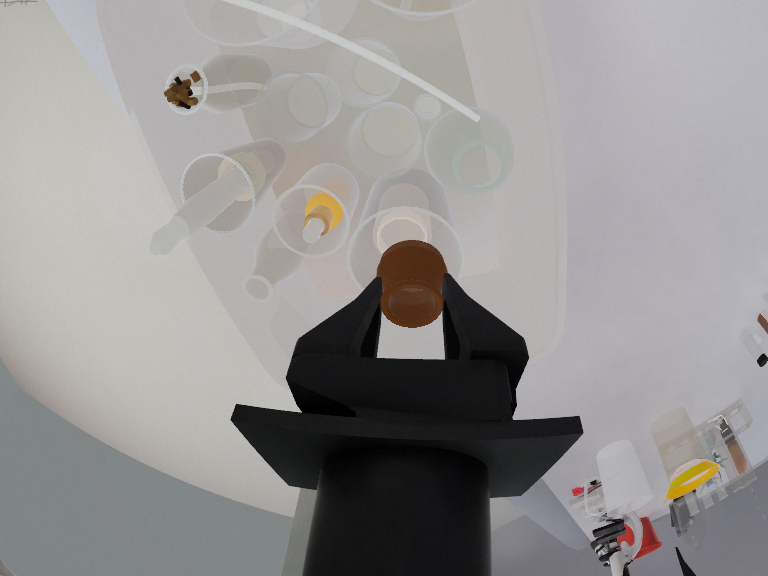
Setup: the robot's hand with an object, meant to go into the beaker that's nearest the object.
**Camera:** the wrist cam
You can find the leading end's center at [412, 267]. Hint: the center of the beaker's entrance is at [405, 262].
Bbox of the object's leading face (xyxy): [379, 240, 444, 291]
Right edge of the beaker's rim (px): [461, 264]
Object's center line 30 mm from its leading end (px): [411, 302]
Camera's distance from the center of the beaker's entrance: 21.0 cm
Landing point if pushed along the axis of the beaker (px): [412, 262]
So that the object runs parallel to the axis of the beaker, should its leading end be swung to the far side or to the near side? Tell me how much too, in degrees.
Far side, 6°
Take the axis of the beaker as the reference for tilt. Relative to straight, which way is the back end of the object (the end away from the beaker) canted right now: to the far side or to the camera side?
Far side
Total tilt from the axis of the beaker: 6°
